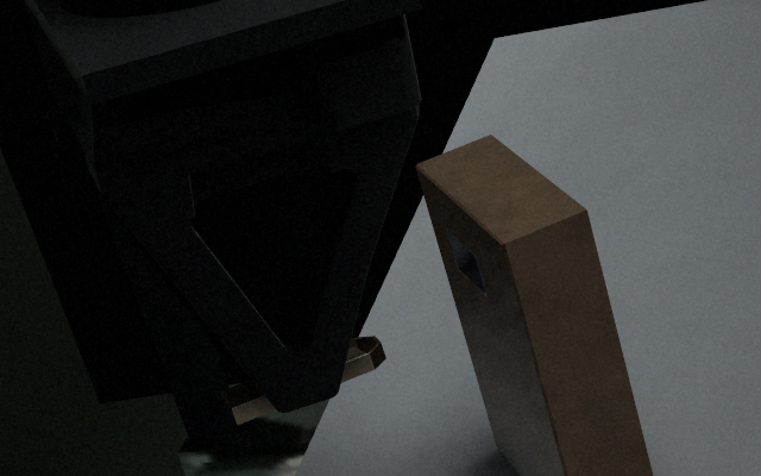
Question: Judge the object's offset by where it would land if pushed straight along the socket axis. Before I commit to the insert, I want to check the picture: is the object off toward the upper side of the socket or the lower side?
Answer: It's off toward the lower side in the picture.
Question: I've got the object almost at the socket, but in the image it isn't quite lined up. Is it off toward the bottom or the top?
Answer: bottom
